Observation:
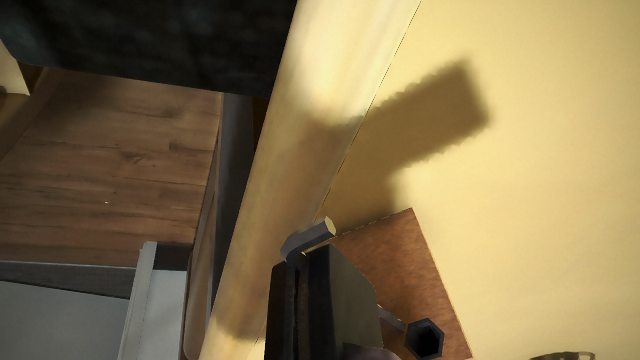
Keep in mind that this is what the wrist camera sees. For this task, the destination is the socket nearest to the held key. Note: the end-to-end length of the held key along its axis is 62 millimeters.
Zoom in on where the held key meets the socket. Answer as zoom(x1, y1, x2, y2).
zoom(360, 230, 490, 360)
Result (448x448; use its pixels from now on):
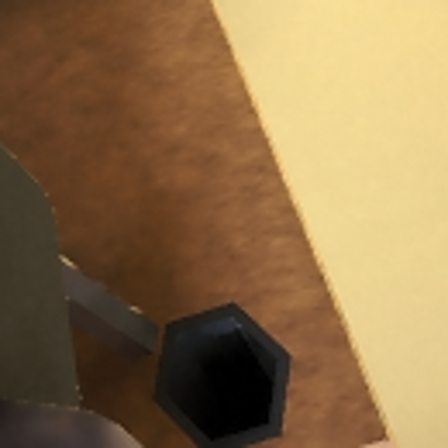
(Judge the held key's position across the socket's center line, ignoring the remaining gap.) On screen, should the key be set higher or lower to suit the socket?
lower
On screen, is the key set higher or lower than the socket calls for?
higher
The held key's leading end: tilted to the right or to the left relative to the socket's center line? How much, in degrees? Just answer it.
right, 9°
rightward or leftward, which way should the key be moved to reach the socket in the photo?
rightward
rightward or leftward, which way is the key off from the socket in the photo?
leftward
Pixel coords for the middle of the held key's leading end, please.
[137, 336]
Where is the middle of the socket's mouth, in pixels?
[221, 377]
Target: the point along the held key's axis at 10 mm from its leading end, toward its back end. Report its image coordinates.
[89, 304]
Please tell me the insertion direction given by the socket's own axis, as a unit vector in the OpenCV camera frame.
[0.40, 0.59, 0.70]
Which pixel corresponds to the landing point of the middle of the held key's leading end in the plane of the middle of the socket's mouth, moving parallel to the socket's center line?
[141, 342]
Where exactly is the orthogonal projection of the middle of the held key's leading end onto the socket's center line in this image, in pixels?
[217, 371]
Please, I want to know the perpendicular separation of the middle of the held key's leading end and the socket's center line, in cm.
0.77 cm
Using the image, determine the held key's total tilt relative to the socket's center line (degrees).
9°
